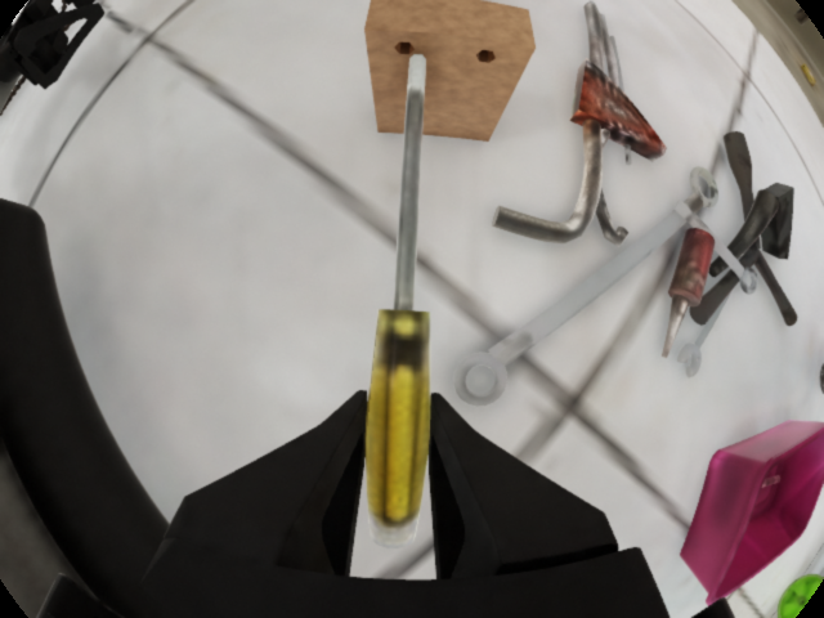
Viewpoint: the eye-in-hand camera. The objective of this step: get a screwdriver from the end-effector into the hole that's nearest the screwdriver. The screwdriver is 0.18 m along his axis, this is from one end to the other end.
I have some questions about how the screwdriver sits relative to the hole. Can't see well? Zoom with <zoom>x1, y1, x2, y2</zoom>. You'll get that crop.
<zoom>360, 10, 490, 140</zoom>
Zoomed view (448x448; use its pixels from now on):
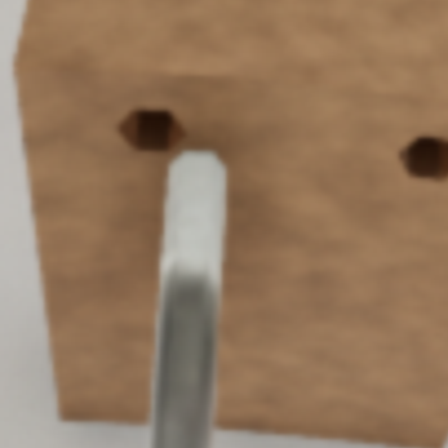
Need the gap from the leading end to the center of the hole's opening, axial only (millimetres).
2
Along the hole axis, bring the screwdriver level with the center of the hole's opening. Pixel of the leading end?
(198, 154)
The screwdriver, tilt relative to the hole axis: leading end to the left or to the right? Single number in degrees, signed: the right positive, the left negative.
0
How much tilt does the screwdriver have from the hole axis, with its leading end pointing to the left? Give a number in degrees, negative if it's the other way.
0
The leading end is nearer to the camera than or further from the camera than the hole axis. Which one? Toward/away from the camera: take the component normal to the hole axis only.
further
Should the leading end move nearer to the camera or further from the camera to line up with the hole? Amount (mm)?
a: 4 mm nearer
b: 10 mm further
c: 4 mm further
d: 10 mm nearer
a
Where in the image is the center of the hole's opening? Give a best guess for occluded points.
(151, 130)
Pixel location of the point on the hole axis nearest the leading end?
(150, 142)
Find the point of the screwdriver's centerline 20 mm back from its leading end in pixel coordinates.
(188, 295)
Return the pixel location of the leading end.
(197, 166)
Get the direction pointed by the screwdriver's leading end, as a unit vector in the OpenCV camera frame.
[0.06, -1.00, 0.03]
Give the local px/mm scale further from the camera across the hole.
5.8
